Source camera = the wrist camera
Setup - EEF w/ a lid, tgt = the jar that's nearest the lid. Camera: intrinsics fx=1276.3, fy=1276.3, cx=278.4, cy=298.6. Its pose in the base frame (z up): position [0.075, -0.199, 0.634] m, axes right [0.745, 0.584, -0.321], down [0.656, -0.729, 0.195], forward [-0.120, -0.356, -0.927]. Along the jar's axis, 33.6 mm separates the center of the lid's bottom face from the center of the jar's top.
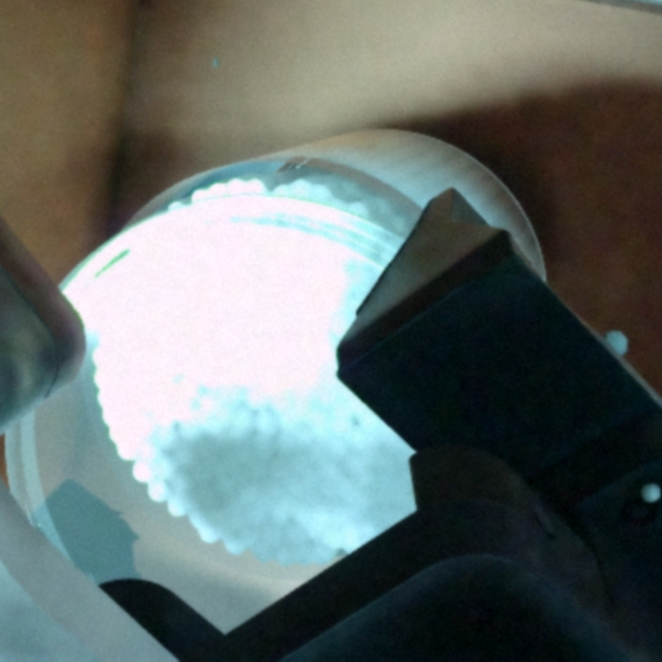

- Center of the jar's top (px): (273, 377)
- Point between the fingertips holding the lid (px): (264, 382)
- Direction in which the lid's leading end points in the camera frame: [0.27, -0.22, 0.94]
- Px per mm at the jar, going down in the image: 5.5
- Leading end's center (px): (266, 463)

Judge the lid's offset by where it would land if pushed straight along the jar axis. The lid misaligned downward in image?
Yes

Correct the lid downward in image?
No

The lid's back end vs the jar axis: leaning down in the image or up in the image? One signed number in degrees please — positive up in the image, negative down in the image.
-1

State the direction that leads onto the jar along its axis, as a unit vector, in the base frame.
[0.00, 0.00, -1.00]

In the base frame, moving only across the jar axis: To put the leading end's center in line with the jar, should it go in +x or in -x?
-x
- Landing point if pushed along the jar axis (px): (330, 401)

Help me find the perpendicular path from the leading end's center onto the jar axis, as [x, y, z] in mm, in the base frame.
[-10.4, -3.7, 0.0]
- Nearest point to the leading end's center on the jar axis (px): (200, 433)
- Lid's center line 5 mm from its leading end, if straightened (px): (254, 473)
